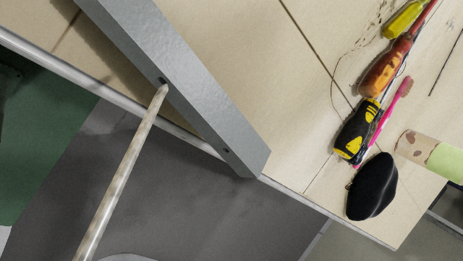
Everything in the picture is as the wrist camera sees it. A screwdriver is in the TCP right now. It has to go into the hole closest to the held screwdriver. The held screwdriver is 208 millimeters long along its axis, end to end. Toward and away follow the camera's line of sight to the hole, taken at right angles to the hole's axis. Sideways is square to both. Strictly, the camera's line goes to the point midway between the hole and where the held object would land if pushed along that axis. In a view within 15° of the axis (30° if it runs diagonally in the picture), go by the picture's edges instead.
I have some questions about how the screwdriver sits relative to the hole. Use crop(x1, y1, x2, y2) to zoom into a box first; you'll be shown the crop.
crop(120, 60, 220, 160)
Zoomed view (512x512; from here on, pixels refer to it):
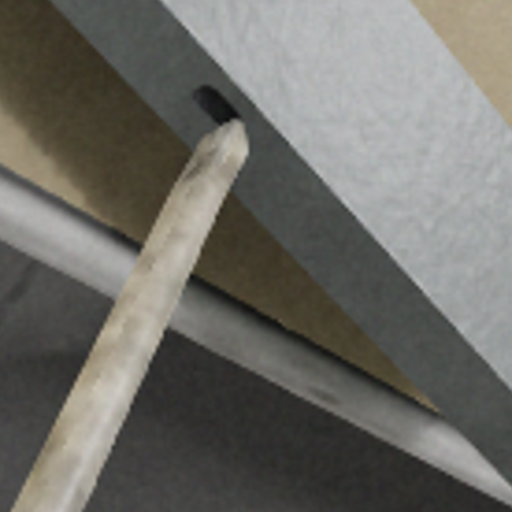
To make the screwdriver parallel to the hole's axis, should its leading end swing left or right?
right
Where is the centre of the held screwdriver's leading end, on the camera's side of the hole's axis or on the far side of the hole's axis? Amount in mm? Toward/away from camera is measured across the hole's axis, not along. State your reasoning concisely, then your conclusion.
Leading end at (237, 122), hole at (216, 106)
Gap along the axis ≈ 4.6 mm
Pushed straight in, it lands at (258, 97)
Its miss has a component of 34.6 px towards the camera
Scale that way ≈ 3.97 px/mm
Offset = 34.6 / 3.97 = 8.7 mm
Final answer: camera's side, 8.7 mm
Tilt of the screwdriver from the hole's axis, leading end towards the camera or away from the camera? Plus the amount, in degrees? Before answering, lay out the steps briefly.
If it were straight, the screwdriver would be seen about 61° from end-on
It's seen about 40° from end-on
Its tail end leans 61 - 40 = 21° towards the camera, so its leading end points away from the camera
Final answer: away, 21°
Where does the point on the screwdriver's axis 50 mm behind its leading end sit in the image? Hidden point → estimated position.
(93, 421)
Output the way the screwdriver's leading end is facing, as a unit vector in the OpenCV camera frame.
[0.11, -0.70, 0.71]
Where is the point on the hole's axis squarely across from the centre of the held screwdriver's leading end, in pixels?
(195, 130)
